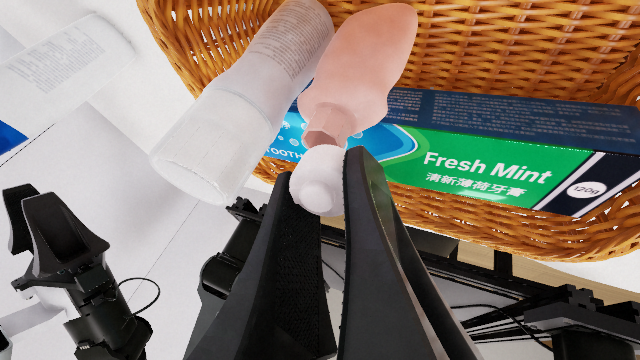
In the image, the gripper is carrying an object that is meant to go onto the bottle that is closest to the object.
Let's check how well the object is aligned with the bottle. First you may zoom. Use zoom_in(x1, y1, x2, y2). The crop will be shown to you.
zoom_in(260, 90, 420, 250)
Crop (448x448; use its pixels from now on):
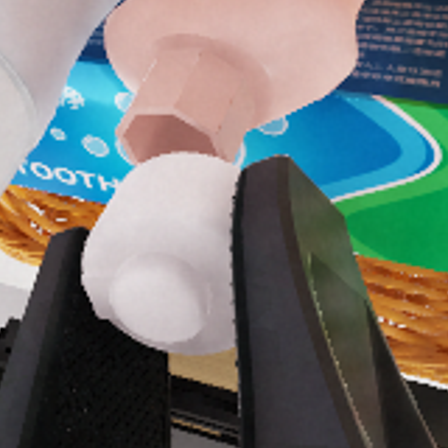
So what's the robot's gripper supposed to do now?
Swing the object's tail end 20° to the far side, pivoting on its leading end. Move the object 0.008 m left and 0.006 m to the far side. Then slide it straight on.
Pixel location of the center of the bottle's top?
(172, 150)
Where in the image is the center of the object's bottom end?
(197, 225)
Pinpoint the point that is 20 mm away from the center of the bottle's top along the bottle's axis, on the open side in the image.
(125, 247)
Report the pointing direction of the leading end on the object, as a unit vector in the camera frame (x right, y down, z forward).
[0.27, -0.60, 0.75]
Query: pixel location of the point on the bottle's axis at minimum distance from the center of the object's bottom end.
(138, 221)
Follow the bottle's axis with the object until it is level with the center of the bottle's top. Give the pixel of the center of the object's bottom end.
(229, 151)
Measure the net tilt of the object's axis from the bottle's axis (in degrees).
20
